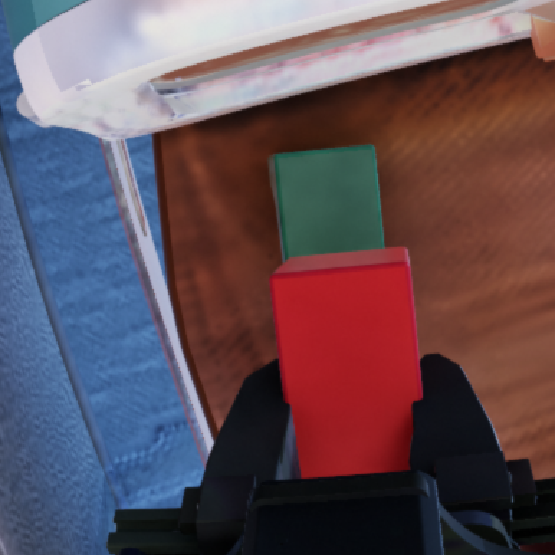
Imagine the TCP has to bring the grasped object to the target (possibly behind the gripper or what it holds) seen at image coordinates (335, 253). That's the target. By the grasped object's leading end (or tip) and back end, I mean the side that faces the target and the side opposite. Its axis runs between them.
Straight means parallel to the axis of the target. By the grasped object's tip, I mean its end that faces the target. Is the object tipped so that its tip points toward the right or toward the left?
Its tip points toward the right.

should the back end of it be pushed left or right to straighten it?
right

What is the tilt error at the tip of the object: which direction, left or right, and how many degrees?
Right, 12°

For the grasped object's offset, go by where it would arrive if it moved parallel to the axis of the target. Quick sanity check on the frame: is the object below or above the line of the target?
Below

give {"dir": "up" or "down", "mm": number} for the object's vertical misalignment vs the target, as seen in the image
{"dir": "down", "mm": 25.5}
